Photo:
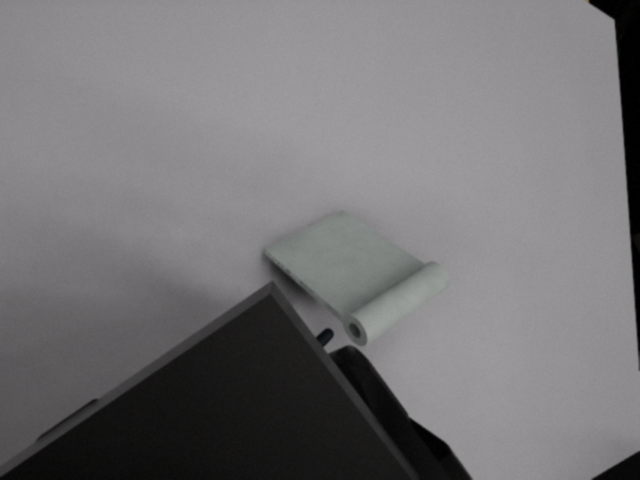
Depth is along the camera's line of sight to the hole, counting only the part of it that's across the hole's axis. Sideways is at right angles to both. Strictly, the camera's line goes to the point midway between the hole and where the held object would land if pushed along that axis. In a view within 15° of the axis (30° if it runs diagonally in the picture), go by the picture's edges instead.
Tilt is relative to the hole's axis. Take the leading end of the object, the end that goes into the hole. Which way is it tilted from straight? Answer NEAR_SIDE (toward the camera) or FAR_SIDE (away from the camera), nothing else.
NEAR_SIDE
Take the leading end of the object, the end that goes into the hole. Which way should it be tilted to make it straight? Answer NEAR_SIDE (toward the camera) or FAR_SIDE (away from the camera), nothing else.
FAR_SIDE
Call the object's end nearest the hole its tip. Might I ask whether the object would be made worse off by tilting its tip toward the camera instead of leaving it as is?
Yes
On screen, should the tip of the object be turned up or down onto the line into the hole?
down
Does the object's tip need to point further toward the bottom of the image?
Yes
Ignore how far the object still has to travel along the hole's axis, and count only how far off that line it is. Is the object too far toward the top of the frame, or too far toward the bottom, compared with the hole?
Too far toward the top
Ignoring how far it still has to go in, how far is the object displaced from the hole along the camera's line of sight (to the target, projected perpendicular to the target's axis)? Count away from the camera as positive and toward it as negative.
-4.5 mm
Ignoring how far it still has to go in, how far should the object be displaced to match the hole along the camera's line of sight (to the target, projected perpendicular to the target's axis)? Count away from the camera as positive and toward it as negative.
+4.5 mm
